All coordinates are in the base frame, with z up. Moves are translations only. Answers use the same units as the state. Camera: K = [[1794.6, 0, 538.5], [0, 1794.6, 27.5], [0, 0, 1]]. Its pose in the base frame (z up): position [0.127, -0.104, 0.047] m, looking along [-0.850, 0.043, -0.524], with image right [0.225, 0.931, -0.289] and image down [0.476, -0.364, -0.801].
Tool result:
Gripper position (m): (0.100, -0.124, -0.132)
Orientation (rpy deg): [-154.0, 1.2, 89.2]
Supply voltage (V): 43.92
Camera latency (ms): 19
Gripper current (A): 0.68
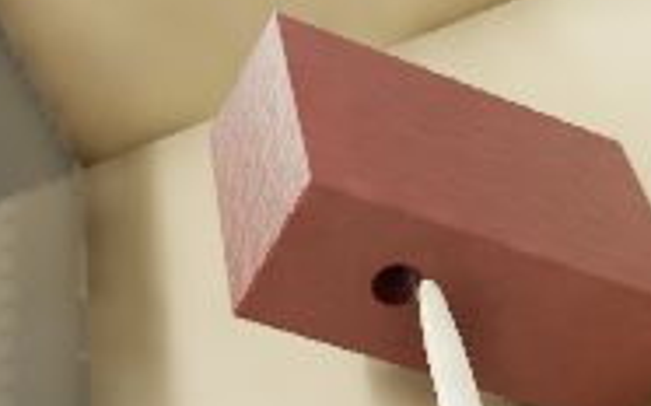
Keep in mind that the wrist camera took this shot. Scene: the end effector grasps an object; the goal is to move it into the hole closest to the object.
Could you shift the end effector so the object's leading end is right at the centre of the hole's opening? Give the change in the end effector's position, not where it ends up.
(-0.004, -0.005, -0.002)
